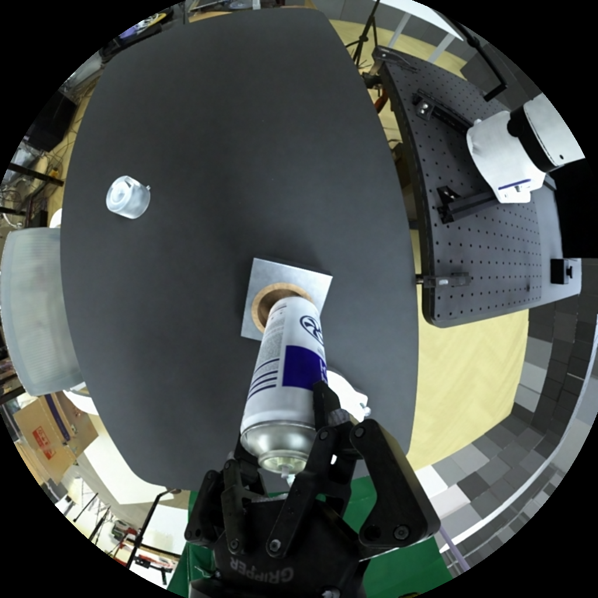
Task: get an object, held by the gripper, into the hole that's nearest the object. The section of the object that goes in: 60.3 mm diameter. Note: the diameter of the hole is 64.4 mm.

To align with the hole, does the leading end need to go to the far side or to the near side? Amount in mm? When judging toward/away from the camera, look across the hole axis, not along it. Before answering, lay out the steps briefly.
Leading end at [294, 317], hole at [283, 313]
Gap along the axis ≈ 3.5 mm
Pushed straight in, it lands at [294, 316]
Its miss has a component of 1.5 px to the far side
Scale that way ≈ 0.73 px/mm
Offset = 1.5 / 0.73 = 2.1 mm
=> 2.1 mm to the near side

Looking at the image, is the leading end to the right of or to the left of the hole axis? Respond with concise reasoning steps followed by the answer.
Leading end at [294, 317], hole at [283, 313]
Gap along the axis ≈ 3.5 mm
Pushed straight in, it lands at [294, 316]
Its miss has a component of 11.3 px right
Scale that way ≈ 0.82 px/mm
Offset = 11.3 / 0.82 = 13.8 mm
=> right

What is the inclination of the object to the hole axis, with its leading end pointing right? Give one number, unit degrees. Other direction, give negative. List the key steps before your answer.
Leading end at [294, 317]
50 mm back along its center line: [292, 341]
If it were straight, that would be at [293, 340]
The difference has a component of 0.2 px left
At about 0.99 px/mm, that's 0.2 / 0.99 = 0.2 mm
Its rear end leans asin(0.2 / 50) = 0° that way
=> 0

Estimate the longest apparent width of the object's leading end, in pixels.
48

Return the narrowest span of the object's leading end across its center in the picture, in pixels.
42

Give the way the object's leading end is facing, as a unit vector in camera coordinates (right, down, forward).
[0.01, -0.41, 0.91]

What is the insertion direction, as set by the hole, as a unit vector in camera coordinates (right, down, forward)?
[0.01, -0.39, 0.92]
